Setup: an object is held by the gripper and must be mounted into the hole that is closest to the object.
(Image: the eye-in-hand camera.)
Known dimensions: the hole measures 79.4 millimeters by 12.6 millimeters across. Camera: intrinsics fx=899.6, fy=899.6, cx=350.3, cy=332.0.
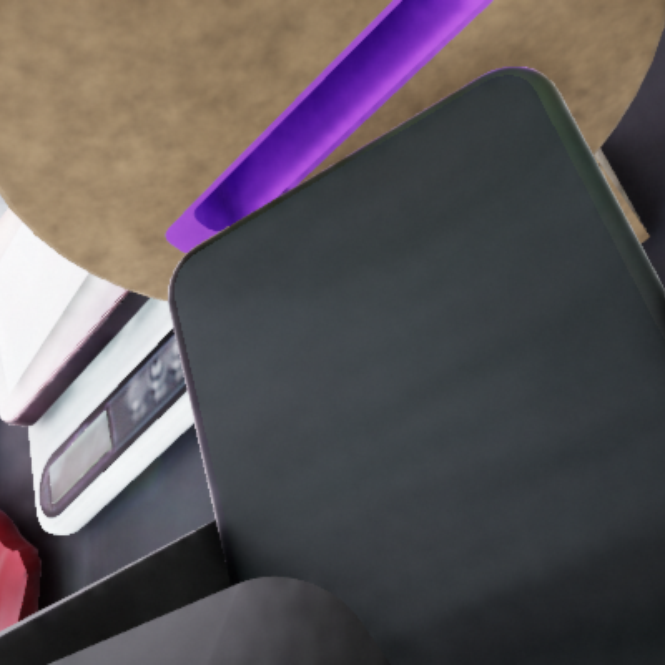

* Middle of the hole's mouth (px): [337, 103]
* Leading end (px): [339, 172]
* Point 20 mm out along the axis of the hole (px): [365, 180]
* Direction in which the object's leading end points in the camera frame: [-0.28, -0.84, 0.46]
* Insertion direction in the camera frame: [-0.24, -0.81, 0.53]
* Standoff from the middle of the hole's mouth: 19.0 mm
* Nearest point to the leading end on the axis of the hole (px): [363, 176]
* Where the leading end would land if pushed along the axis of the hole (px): [315, 98]
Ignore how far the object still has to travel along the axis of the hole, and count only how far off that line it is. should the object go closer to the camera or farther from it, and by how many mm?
farther from the camera, 3.1 mm
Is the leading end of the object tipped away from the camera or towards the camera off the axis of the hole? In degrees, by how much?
5 degrees towards
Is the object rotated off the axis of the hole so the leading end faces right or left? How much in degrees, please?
1 degree left
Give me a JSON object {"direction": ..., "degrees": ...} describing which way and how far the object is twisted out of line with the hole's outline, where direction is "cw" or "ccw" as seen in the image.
{"direction": "cw", "degrees": 15}
